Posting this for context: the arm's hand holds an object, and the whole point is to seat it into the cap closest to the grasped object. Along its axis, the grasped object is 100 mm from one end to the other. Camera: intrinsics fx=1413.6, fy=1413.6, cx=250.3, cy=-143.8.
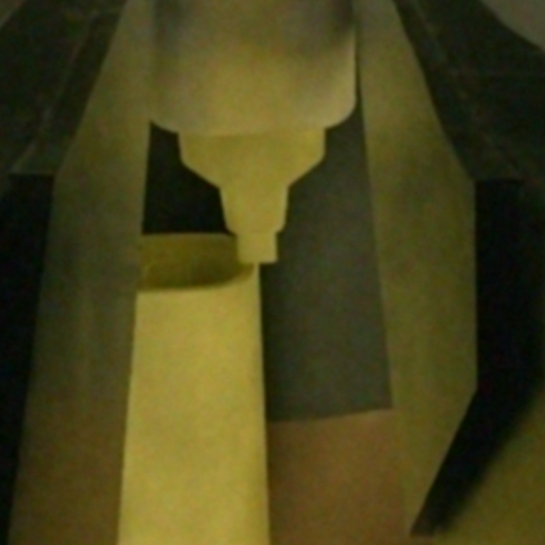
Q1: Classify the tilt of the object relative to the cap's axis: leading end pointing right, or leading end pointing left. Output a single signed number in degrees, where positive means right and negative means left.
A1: 0
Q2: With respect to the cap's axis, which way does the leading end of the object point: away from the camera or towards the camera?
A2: away
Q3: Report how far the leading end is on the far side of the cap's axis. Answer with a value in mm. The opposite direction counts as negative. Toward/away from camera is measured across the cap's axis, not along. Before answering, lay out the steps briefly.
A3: Leading end at (257, 259), cap at (160, 262)
Gap along the axis ≈ 1.3 mm
Pushed straight in, it lands at (257, 269)
Its miss has a component of 13.9 px towards the camera
Scale that way ≈ 3.79 px/mm
Offset = 13.9 / 3.79 = 3.7 mm
Answer: -3.7
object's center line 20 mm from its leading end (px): (251, 117)
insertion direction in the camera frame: [0.05, 0.98, 0.18]
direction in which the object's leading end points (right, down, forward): [0.03, 0.92, 0.39]
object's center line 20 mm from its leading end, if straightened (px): (249, 100)
